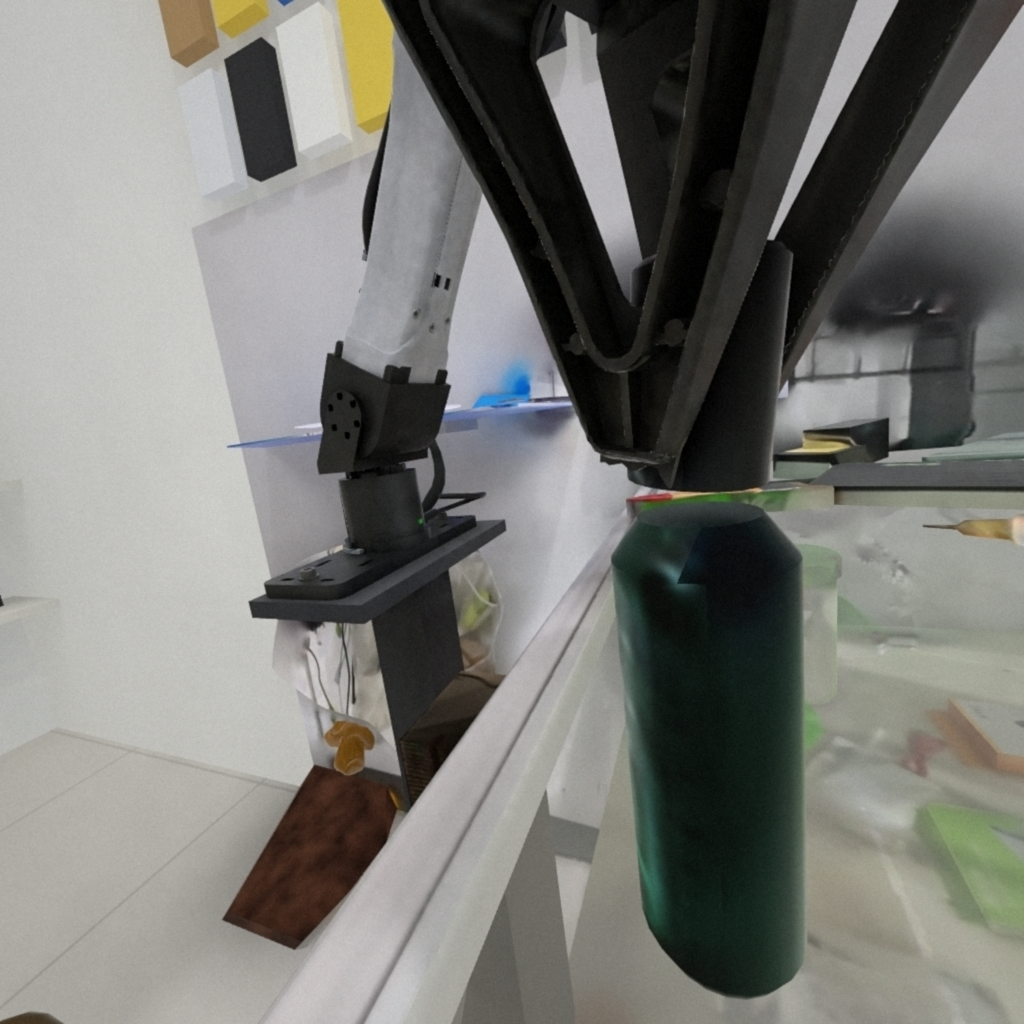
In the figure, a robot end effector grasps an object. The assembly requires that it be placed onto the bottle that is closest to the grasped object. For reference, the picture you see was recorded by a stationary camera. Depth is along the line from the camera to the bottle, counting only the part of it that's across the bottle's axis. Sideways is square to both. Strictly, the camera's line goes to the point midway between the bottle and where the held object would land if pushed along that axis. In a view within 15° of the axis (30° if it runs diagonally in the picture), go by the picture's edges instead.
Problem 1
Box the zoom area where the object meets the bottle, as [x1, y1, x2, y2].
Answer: [580, 360, 800, 580]
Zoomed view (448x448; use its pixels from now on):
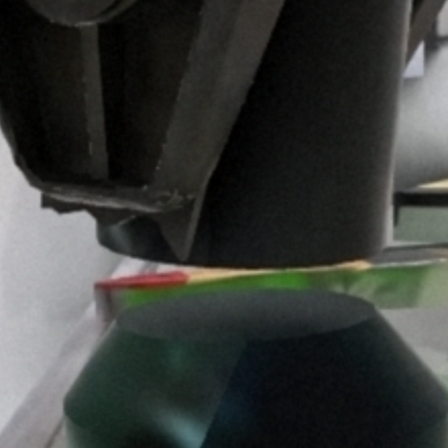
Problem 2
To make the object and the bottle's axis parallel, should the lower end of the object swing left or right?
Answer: Right
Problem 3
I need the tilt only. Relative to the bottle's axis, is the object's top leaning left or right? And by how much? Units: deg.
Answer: Right, 6°
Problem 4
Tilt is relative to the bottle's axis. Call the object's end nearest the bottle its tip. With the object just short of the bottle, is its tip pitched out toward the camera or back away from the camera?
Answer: Back away from the camera
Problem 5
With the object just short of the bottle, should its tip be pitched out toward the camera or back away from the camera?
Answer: Out toward the camera
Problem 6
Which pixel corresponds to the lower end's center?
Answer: (233, 238)
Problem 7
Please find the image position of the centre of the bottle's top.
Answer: (239, 311)
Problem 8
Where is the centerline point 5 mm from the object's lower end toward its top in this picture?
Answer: (237, 174)
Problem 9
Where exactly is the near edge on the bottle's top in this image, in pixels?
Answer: (241, 343)
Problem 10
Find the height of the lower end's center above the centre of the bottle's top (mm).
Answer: 5.8 mm
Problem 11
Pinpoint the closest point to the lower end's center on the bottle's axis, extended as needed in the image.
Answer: (235, 239)
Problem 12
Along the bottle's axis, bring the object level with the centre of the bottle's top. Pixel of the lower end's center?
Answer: (237, 310)
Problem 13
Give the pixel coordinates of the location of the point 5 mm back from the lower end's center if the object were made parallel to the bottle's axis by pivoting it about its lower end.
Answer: (230, 174)
